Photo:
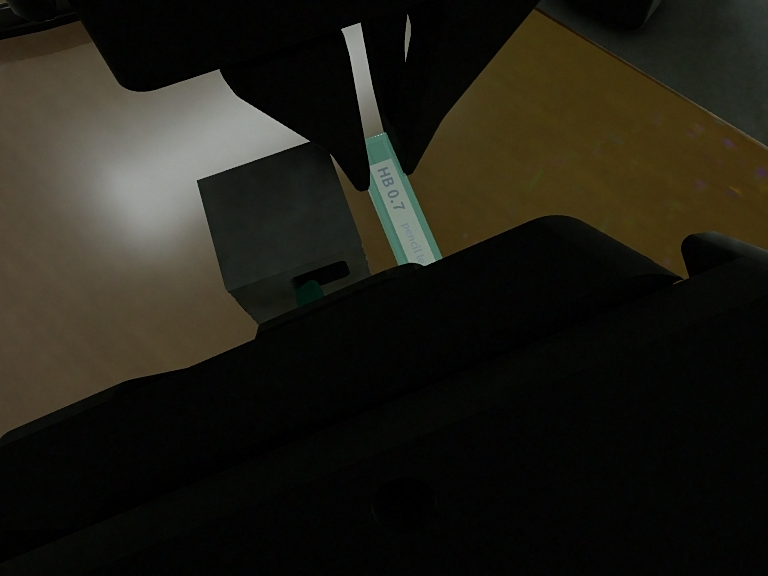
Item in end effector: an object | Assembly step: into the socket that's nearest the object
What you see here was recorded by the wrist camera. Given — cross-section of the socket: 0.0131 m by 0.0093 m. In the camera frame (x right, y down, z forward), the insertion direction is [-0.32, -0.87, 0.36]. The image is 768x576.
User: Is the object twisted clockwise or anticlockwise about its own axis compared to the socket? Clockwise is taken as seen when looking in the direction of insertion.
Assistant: anticlockwise
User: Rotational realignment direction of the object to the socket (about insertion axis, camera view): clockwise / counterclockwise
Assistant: clockwise
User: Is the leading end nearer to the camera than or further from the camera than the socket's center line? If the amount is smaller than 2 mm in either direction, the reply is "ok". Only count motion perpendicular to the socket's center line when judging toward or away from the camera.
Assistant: ok
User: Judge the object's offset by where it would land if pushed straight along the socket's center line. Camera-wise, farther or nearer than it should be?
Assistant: Farther
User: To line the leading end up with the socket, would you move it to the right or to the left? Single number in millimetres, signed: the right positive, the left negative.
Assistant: 3.8
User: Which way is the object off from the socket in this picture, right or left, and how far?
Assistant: Left, 3.8 mm
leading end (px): [306, 285]
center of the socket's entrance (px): [320, 276]
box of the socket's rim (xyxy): [288, 259, 351, 293]
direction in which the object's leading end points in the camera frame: [-0.32, -0.87, 0.38]
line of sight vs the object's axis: 66°
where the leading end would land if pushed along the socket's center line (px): [305, 284]
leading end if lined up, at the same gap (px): [321, 278]
